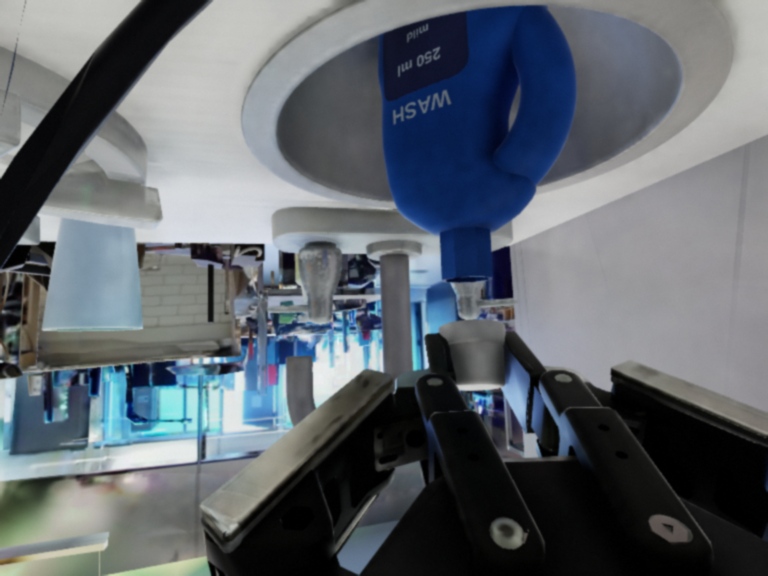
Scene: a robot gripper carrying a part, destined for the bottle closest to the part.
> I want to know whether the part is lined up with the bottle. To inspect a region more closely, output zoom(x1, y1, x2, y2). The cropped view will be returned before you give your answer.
zoom(380, 250, 560, 430)
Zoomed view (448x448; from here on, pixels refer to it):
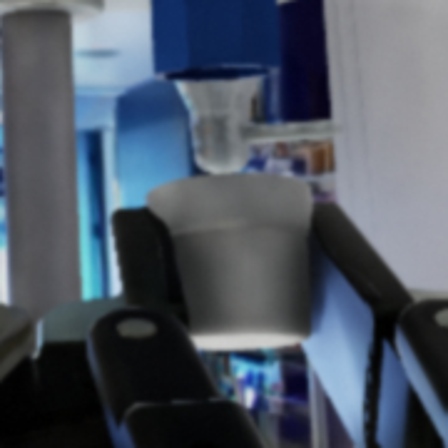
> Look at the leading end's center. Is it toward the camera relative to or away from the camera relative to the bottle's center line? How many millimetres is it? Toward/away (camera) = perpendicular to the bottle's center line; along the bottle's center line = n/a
Hard to tell from this view: somewhere between 2 mm away and 15 mm away. I'd look again from closer, or from another side.
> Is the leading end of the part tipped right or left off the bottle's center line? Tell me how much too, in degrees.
left, 1°
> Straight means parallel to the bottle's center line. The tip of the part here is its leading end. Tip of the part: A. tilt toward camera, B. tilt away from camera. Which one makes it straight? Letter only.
A
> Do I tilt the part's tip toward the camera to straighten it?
Yes.
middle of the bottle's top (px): (217, 74)
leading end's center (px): (226, 193)
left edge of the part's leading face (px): (145, 197)
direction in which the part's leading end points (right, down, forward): [-0.01, -0.94, 0.33]
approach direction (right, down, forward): [-0.03, -0.99, 0.12]
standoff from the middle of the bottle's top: 18 mm
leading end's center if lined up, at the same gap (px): (224, 192)
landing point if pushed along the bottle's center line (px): (220, 78)
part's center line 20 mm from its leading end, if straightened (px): (234, 322)
